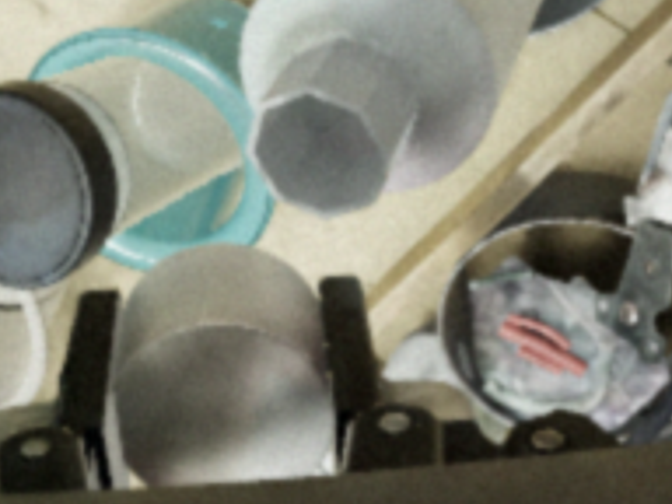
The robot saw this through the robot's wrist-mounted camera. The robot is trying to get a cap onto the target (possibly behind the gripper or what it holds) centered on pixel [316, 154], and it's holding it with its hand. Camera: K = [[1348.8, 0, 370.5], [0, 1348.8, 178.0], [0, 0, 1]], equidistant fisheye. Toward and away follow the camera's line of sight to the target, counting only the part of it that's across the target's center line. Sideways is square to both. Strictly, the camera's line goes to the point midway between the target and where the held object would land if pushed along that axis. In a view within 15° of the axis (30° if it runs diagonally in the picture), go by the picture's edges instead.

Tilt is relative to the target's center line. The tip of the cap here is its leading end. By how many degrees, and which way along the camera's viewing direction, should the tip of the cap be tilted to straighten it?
18° toward the camera
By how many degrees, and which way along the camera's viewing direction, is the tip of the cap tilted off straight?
18° away from the camera
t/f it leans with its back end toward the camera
true
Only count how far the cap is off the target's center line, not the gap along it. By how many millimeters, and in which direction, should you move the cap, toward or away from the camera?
11 mm toward the camera
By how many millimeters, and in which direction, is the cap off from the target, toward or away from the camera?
11 mm away from the camera
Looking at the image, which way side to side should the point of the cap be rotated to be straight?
Right
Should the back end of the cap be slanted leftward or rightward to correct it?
It should be slanted leftward.
